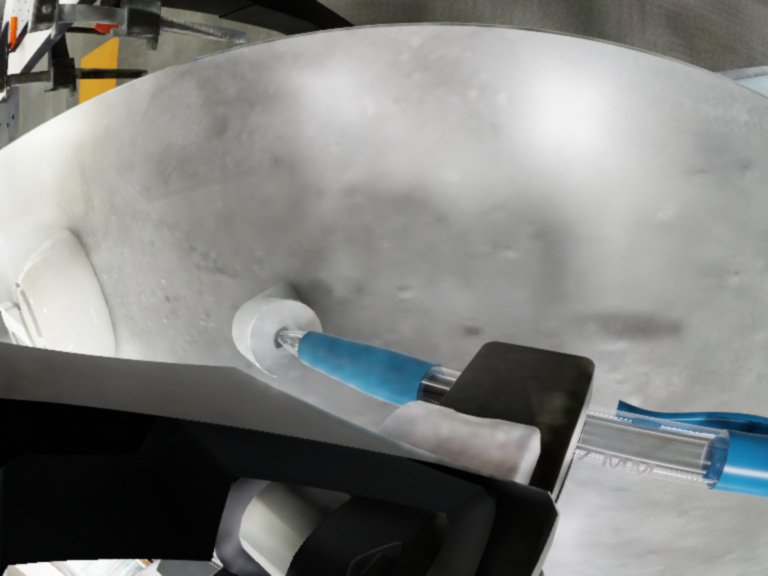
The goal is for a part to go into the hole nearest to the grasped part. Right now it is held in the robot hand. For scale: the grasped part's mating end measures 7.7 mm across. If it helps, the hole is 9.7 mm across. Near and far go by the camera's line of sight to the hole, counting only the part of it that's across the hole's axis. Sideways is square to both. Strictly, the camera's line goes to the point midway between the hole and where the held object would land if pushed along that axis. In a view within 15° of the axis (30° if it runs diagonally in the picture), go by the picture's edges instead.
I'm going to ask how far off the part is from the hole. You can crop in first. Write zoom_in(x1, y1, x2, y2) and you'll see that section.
zoom_in(230, 280, 350, 400)
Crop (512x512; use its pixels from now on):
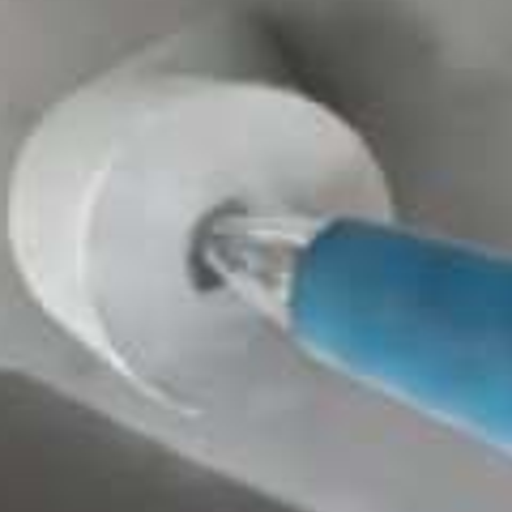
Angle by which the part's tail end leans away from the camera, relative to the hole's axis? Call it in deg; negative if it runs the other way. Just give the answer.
17
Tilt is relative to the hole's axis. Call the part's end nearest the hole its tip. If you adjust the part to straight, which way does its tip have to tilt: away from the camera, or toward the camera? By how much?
Away from the camera, 17 degrees
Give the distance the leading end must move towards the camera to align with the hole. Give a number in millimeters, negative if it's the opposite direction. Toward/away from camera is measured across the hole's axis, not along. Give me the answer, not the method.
-2.8
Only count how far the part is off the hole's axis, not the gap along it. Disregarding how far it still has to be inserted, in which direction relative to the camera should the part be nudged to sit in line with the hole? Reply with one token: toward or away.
away
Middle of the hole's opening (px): x=245, y=253
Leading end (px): x=222, y=242
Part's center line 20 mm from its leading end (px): x=400, y=309
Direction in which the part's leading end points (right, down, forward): [-0.76, -0.12, 0.64]
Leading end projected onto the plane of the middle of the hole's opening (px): x=214, y=238
